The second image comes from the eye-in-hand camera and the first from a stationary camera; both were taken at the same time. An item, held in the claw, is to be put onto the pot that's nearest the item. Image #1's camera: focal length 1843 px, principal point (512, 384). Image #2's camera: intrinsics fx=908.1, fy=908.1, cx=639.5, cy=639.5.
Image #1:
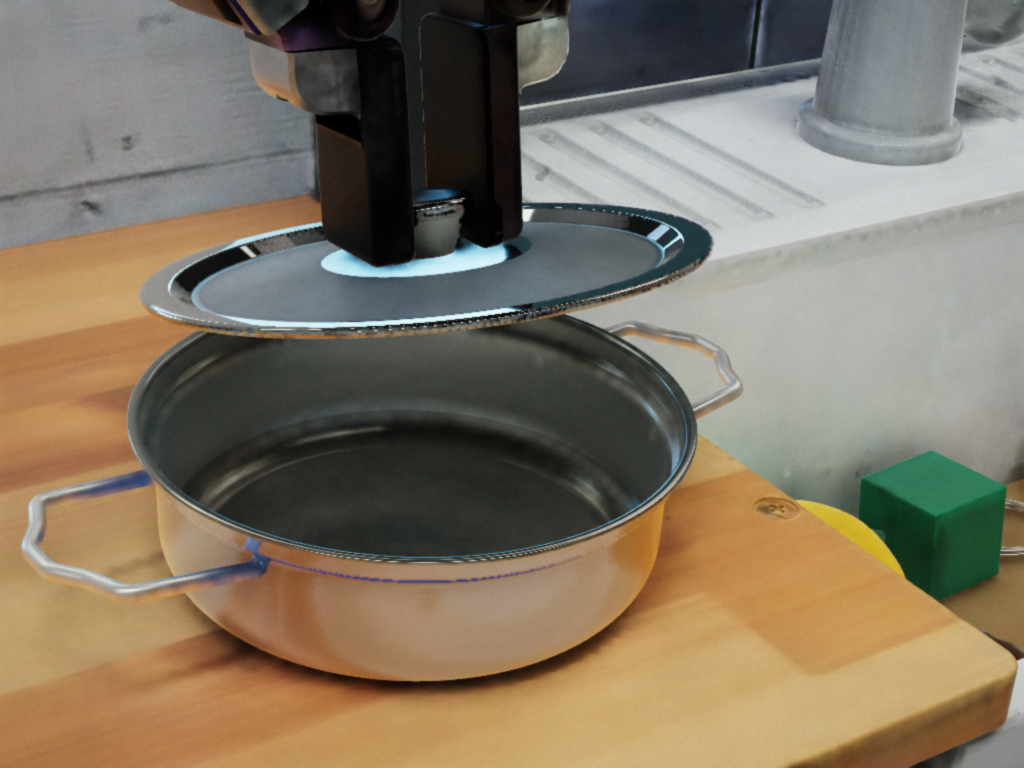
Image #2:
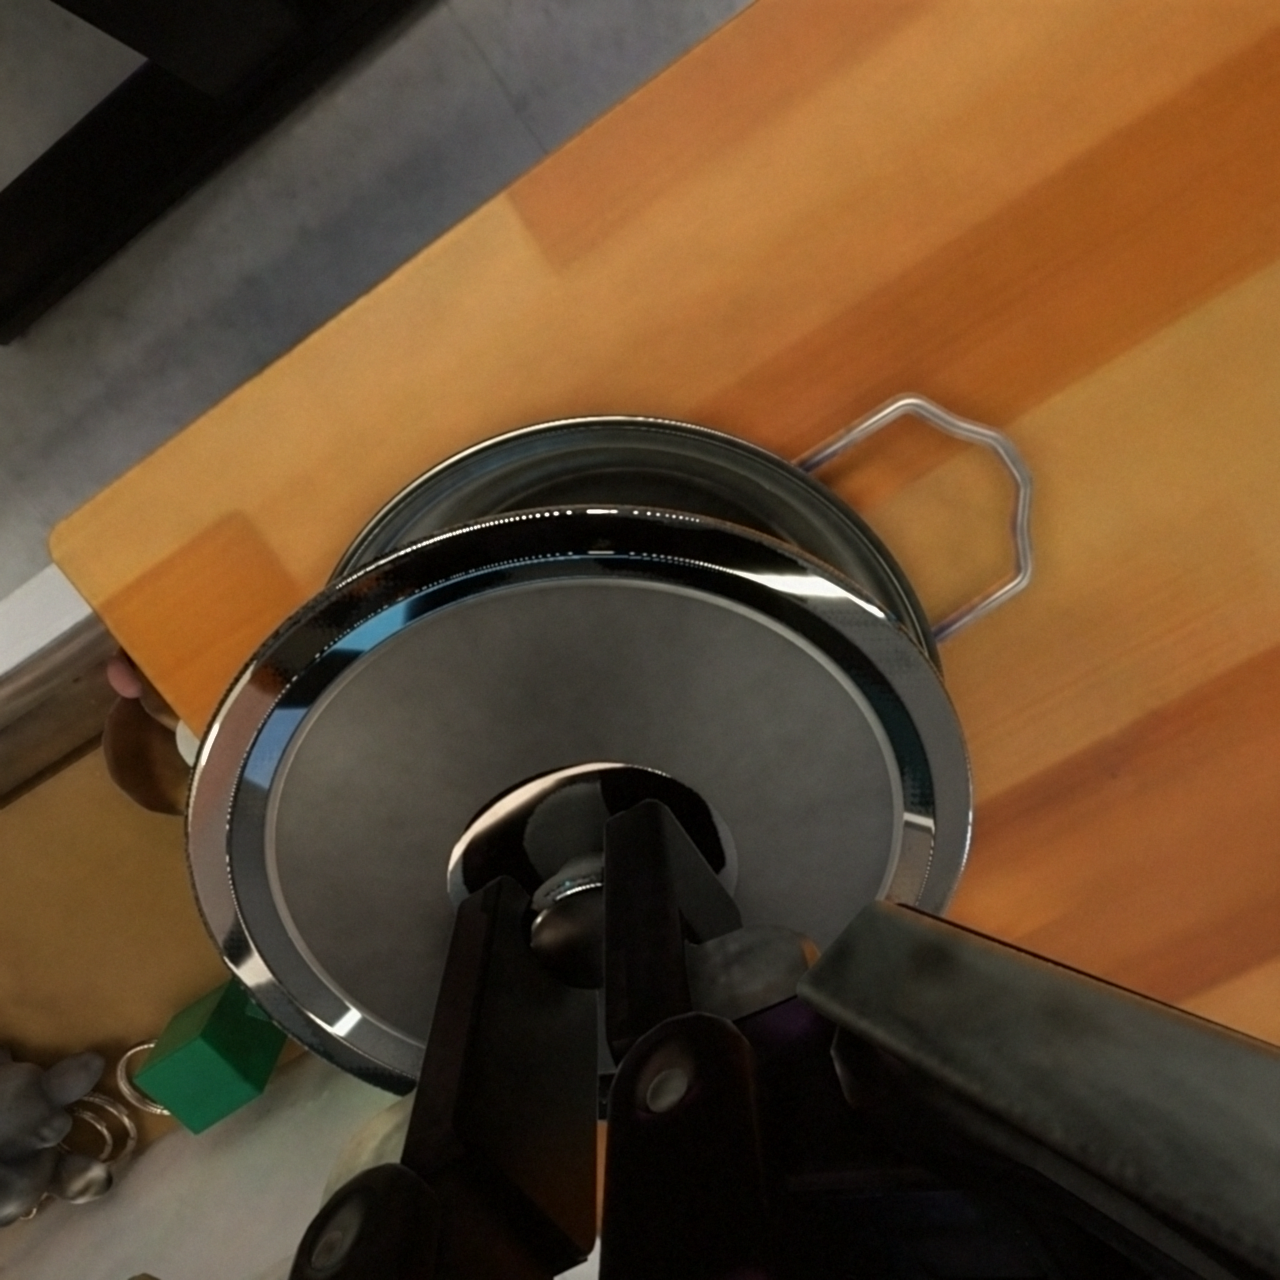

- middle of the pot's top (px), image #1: (414, 406)
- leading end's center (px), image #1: (428, 274)
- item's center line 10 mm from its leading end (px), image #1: (422, 217)
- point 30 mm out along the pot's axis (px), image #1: (420, 250)
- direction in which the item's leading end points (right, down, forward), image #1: [0.08, 0.96, 0.27]
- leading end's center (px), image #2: (594, 860)
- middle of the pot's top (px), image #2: (616, 750)
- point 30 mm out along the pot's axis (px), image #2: (599, 847)
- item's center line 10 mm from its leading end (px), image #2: (597, 916)
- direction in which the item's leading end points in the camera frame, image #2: [-0.09, -0.47, 0.88]
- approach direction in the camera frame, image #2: [0.05, -0.27, 0.96]
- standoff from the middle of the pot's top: 23.2 mm
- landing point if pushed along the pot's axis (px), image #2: (608, 784)
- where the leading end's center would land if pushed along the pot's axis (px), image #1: (423, 392)
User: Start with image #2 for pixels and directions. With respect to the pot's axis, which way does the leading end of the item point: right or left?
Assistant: left
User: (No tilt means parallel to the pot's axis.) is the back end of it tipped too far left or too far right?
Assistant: right
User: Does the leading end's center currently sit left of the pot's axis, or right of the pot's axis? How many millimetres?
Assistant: 0.3 mm left
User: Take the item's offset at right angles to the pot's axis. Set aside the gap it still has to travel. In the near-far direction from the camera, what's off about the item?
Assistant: It's too far from the camera.
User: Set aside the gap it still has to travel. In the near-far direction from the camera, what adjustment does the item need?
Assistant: Move it nearer the camera.
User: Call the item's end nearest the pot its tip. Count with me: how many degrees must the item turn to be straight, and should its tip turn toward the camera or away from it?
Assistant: 11 degrees, away from the camera.
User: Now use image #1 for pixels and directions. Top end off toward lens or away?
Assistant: away
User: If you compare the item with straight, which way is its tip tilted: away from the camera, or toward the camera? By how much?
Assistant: Toward the camera, 12 degrees
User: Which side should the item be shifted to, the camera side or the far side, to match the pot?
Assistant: The camera side, 5.7 mm.
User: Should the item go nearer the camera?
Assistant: Yes
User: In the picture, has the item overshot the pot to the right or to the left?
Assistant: It has overshot to the right.
